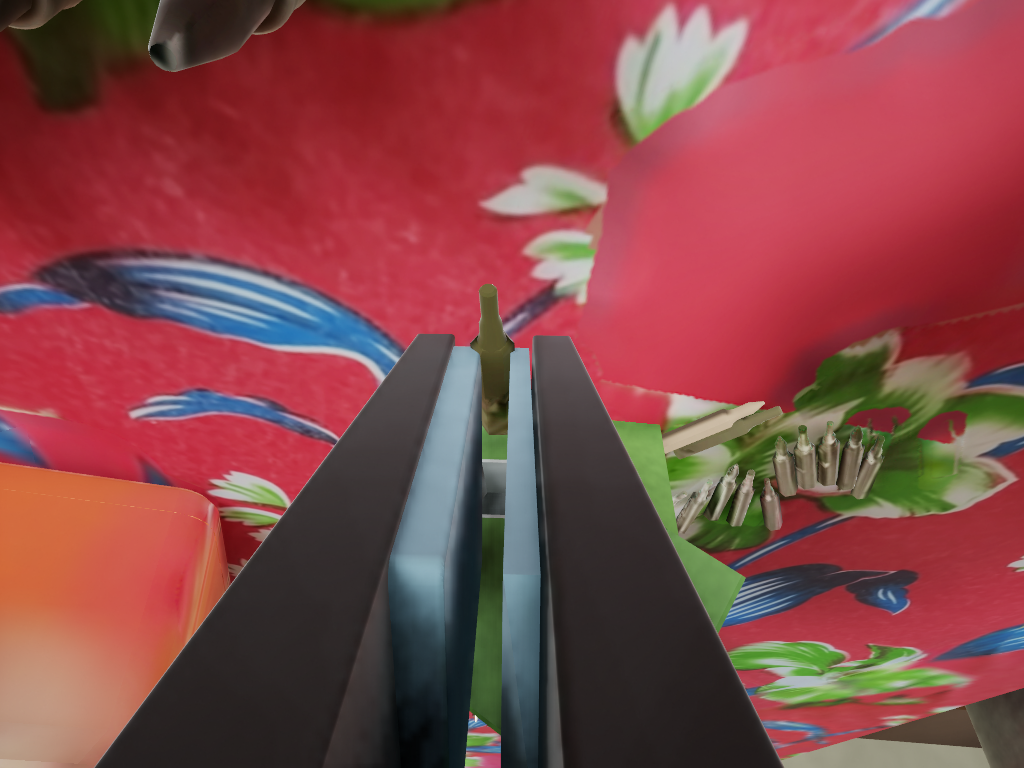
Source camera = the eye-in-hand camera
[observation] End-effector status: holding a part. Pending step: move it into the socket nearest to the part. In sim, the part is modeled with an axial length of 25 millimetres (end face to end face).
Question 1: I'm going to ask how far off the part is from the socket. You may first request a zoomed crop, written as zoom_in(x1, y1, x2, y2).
zoom_in(350, 190, 670, 510)
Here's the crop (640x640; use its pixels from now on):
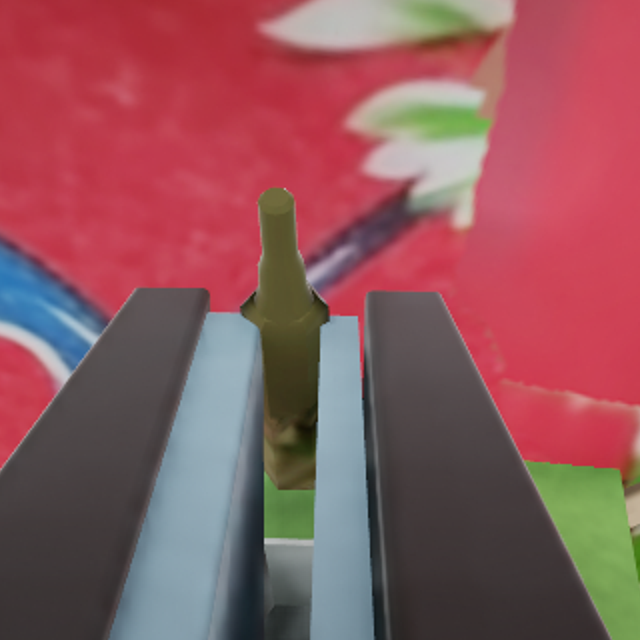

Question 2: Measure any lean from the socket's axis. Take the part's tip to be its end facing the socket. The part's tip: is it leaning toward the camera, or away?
toward

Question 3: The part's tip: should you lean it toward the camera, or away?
away

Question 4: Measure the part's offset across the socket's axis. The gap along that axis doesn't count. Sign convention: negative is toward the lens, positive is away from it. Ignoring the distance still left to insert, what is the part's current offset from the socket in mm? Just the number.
4

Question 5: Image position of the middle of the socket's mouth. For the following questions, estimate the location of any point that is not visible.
x=299, y=596

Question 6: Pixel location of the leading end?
x=297, y=468

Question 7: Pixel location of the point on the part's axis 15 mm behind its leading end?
x=286, y=325

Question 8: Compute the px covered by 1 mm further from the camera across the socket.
13.2

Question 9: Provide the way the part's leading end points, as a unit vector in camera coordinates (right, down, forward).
[0.02, 0.57, 0.82]

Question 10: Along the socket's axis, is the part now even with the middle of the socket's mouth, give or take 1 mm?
no

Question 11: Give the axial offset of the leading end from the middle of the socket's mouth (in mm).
15

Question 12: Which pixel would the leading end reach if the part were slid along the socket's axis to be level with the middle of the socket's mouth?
x=305, y=547
